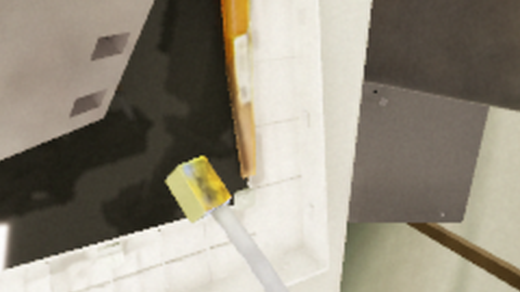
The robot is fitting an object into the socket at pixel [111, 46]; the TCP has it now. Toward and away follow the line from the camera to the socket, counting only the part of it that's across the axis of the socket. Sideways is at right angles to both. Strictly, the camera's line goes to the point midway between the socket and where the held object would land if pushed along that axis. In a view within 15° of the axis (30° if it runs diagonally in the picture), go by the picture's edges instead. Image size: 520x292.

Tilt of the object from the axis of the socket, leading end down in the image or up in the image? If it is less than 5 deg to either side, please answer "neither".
up
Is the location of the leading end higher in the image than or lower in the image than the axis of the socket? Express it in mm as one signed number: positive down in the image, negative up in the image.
8.5
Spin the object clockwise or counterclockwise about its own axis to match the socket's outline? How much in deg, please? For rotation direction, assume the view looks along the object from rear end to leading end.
1 deg counterclockwise
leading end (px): [184, 166]
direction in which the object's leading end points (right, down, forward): [-0.57, -0.78, 0.25]
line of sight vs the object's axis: 77 deg
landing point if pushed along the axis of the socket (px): [86, 74]
